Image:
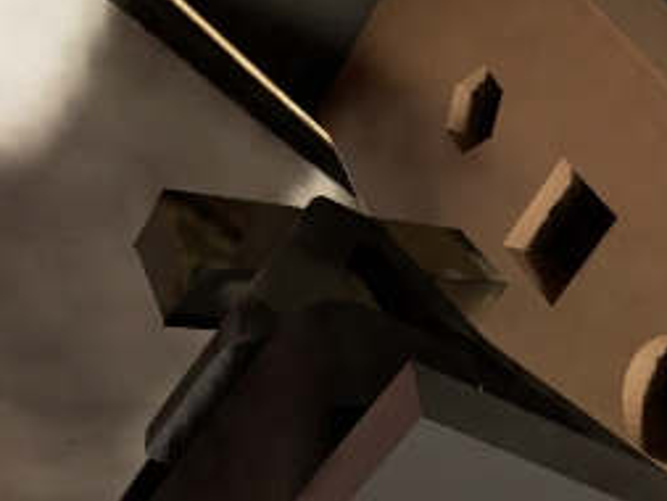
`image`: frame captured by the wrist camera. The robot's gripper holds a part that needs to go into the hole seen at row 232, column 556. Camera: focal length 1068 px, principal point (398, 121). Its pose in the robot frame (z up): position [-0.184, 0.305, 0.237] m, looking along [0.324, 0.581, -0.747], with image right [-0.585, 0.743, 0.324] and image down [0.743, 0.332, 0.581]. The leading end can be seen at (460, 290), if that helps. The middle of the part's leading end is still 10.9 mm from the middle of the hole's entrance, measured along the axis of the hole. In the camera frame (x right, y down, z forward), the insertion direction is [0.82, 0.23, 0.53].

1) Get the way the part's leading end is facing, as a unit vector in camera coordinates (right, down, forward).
[0.70, 0.18, 0.69]
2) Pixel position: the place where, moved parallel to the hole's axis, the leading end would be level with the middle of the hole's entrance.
(502, 298)
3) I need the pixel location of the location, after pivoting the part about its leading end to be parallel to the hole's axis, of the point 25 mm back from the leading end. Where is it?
(354, 271)
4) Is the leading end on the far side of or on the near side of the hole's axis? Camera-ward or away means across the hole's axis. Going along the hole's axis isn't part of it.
far side
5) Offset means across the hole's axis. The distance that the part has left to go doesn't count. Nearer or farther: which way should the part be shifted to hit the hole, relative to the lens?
Nearer
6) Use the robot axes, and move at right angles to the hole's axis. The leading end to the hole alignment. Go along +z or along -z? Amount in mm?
1 mm +z
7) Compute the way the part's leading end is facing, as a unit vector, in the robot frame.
[-0.06, 0.98, -0.18]
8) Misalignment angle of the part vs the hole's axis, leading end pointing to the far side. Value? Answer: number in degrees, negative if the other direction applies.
+11
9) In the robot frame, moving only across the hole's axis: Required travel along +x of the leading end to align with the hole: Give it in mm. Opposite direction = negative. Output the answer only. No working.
-19
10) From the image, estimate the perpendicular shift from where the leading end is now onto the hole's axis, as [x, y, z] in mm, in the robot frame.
[-19.1, -2.7, 1.3]
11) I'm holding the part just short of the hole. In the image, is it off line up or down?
down
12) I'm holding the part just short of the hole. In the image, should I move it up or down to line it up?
up
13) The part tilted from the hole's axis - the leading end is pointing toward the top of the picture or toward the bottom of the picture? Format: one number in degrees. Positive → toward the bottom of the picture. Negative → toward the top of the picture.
-2
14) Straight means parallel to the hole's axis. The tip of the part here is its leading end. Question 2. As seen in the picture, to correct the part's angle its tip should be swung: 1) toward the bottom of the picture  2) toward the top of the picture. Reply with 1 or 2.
1
